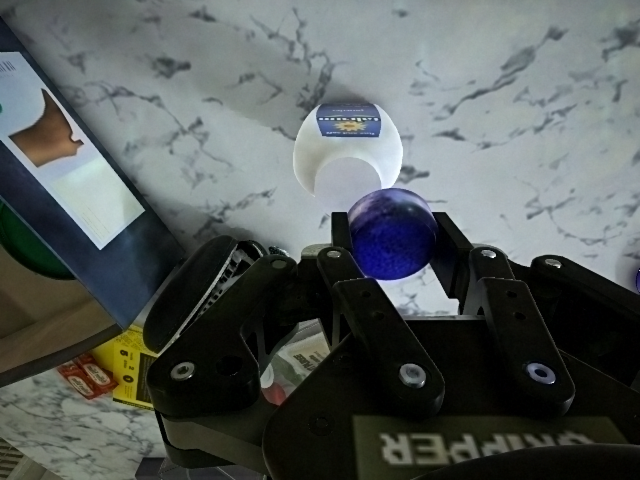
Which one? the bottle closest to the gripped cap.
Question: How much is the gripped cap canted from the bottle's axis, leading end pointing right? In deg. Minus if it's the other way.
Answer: -3

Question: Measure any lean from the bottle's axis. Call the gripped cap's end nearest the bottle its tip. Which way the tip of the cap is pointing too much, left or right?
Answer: It points too much to the left.

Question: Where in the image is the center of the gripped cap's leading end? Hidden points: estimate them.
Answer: [387, 226]

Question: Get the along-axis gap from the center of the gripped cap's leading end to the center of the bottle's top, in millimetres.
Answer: 36.4

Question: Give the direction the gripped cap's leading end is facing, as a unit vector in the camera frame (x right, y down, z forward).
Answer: [-0.01, -0.59, 0.81]

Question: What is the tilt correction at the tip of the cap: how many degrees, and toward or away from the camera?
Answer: 7° away from the camera

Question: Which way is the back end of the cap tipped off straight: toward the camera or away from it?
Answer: The back end is tipped away from the camera.

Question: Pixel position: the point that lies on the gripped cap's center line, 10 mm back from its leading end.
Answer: [390, 239]

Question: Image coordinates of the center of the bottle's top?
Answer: [347, 190]

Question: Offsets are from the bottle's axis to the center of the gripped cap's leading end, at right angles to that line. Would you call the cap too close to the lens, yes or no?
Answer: No

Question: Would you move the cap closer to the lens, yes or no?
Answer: Yes
